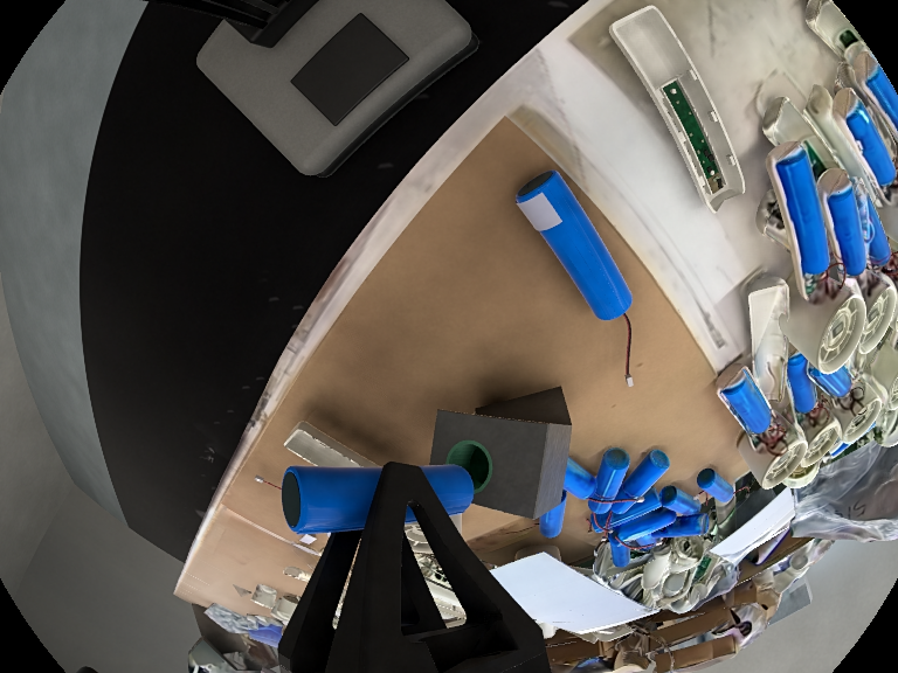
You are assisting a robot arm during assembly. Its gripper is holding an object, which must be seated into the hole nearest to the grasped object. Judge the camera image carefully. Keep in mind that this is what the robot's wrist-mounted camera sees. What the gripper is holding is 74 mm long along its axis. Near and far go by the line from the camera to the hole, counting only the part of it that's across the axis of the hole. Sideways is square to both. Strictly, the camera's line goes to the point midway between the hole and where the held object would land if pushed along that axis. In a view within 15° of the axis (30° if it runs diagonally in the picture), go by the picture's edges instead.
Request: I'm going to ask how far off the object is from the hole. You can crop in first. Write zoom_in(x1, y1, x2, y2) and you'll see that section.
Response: zoom_in(300, 310, 620, 630)
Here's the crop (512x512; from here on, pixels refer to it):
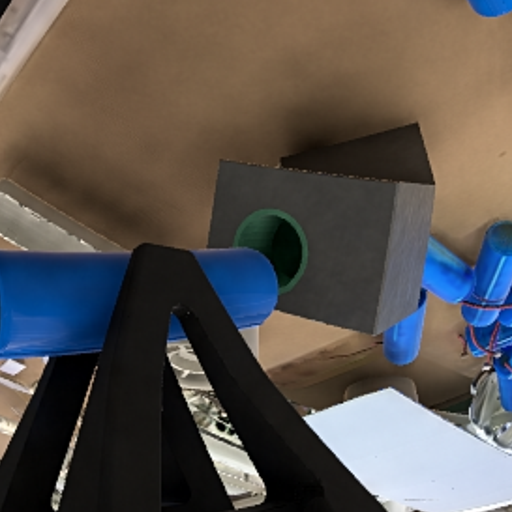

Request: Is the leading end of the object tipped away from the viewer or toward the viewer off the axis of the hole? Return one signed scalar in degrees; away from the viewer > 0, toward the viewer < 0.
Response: -11

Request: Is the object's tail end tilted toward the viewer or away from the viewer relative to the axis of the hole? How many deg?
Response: away, 11°

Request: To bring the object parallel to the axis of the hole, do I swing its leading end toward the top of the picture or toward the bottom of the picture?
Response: up

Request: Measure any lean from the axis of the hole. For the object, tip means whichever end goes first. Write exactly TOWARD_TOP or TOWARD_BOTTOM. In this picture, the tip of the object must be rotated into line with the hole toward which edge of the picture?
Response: TOWARD_TOP

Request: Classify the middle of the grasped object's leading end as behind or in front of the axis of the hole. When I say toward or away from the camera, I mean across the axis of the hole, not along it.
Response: in front

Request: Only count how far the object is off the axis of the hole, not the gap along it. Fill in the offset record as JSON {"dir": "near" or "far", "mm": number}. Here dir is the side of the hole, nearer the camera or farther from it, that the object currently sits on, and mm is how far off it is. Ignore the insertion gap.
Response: {"dir": "near", "mm": 4.9}
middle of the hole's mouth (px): (269, 252)
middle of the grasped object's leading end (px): (250, 287)
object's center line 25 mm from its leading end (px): (178, 295)
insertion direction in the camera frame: [0.56, 0.25, 0.79]
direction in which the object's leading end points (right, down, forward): [0.72, 0.21, 0.67]
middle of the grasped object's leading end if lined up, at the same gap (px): (231, 256)
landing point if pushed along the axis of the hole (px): (287, 279)
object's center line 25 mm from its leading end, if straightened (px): (192, 297)
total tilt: 11°
